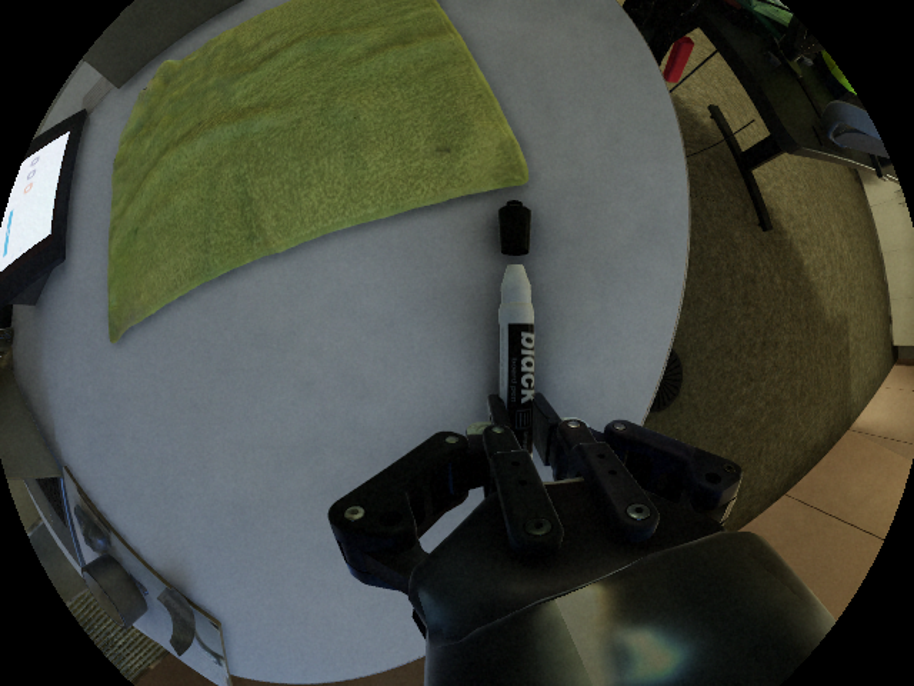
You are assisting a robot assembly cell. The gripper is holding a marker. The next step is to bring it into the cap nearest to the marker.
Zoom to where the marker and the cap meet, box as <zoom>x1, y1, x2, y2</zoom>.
<zoom>440, 230, 600, 390</zoom>
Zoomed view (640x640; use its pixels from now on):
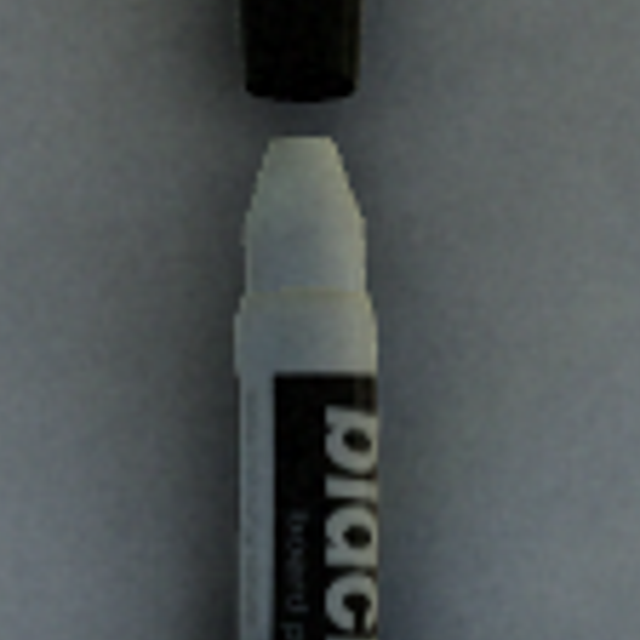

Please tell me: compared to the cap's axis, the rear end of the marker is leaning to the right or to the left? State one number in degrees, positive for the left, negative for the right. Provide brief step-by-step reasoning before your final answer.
Leading end at (301, 143)
50 mm back along its center line: (306, 553)
If it were straight, that would be at (292, 553)
The difference has a component of 14.1 px to the right
At about 8.23 px/mm, that's 14.1 / 8.23 = 1.7 mm
Its rear end leans asin(1.7 / 50) = 2° that way, so its leading end points to the left
Answer: -2

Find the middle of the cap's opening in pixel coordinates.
(300, 85)

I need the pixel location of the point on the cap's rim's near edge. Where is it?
(300, 69)

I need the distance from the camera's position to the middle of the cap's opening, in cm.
17.1 cm

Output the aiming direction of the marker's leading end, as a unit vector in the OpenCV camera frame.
[-0.01, -1.00, -0.02]

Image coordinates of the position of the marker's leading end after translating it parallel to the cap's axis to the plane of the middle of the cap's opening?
(300, 68)
